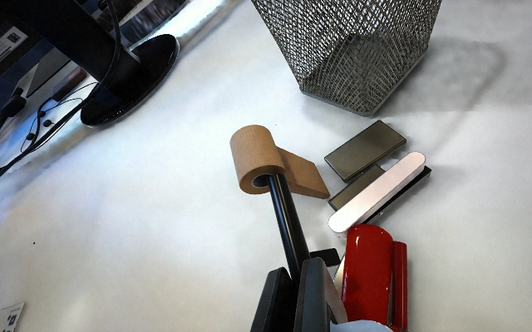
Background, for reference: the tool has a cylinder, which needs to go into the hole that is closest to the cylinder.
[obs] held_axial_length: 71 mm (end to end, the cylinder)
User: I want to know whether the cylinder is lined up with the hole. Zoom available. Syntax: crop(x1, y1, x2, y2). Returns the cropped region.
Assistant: crop(190, 130, 320, 260)
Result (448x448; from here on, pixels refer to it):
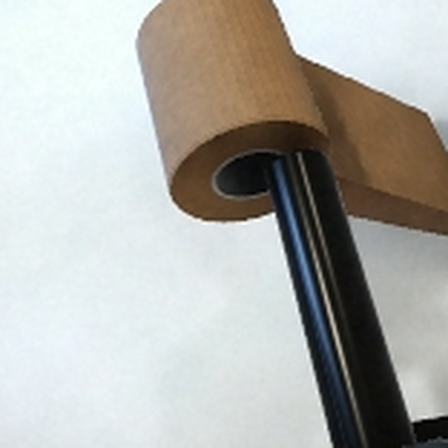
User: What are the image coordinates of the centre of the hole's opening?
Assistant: (253, 175)
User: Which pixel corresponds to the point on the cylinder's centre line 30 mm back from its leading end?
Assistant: (359, 390)
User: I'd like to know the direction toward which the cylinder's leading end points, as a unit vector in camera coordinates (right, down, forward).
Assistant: [-0.21, -0.81, 0.55]
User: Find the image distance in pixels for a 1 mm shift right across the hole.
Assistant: 7.2
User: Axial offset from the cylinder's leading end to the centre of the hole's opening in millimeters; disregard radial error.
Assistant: 3 mm
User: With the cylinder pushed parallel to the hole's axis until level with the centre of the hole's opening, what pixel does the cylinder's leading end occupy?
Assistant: (290, 147)
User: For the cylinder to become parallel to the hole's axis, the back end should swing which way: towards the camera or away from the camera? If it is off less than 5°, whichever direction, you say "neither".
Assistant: neither
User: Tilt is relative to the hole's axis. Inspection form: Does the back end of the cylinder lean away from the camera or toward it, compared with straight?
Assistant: The back end leans 3.6° away from the camera.
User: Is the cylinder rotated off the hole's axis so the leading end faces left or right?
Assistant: right
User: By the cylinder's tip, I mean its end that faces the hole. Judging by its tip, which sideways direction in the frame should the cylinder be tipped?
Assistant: Left
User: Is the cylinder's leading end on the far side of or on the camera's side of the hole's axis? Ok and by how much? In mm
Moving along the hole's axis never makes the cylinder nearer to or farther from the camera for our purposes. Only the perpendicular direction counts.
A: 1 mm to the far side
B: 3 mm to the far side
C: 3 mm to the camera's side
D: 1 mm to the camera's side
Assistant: C
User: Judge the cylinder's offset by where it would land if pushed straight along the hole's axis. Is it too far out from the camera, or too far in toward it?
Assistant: Too far in toward the camera, 3 mm.
